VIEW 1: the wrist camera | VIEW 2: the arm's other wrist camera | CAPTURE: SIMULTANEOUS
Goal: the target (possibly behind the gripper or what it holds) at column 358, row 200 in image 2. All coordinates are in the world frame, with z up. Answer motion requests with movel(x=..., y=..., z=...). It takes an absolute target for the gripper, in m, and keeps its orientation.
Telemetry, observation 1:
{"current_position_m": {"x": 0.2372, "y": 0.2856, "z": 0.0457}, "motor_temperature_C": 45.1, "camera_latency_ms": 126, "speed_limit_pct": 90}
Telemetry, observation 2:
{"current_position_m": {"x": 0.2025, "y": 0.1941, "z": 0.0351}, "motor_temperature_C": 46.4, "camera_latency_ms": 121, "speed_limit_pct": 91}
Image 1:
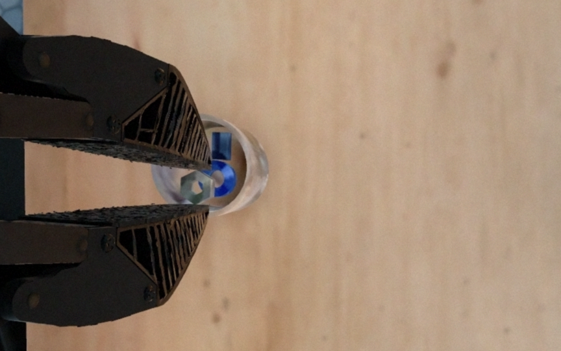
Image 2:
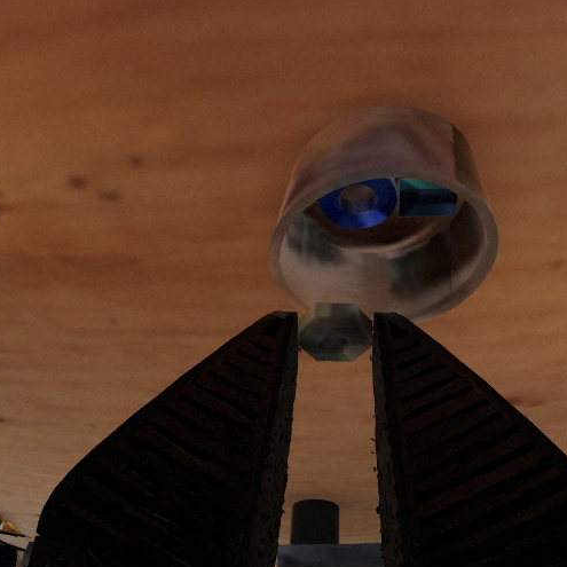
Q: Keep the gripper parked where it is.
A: movel(x=0.2025, y=0.1941, z=0.0351)
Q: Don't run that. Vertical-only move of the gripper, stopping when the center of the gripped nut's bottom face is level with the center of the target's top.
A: movel(x=0.2025, y=0.1941, z=0.0084)
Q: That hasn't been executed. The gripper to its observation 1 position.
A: movel(x=0.2372, y=0.2856, z=0.0457)
